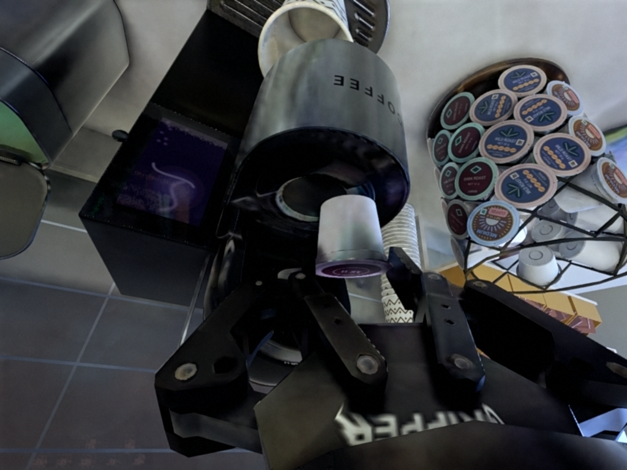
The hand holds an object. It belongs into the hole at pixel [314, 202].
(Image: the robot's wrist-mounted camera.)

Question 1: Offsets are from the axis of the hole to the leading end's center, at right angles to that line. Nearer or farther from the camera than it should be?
nearer
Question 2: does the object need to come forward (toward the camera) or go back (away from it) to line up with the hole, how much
back, 7.1 mm
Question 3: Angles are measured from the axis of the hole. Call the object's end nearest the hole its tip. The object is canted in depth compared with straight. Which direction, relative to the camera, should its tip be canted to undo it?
Away from the camera
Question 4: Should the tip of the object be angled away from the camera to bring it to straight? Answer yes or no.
yes
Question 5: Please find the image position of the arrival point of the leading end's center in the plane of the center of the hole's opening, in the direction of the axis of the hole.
(347, 198)
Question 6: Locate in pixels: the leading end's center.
(347, 206)
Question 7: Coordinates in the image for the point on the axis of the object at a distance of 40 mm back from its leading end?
(350, 264)
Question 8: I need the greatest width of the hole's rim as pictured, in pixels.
76 px
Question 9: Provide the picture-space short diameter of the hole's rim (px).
45 px
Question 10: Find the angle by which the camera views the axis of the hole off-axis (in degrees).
54 deg
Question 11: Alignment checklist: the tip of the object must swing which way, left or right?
right
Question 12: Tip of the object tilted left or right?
Left
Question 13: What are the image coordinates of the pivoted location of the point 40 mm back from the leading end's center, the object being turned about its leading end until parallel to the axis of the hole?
(346, 260)
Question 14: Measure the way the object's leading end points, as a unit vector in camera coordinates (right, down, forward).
[-0.01, -0.94, 0.34]
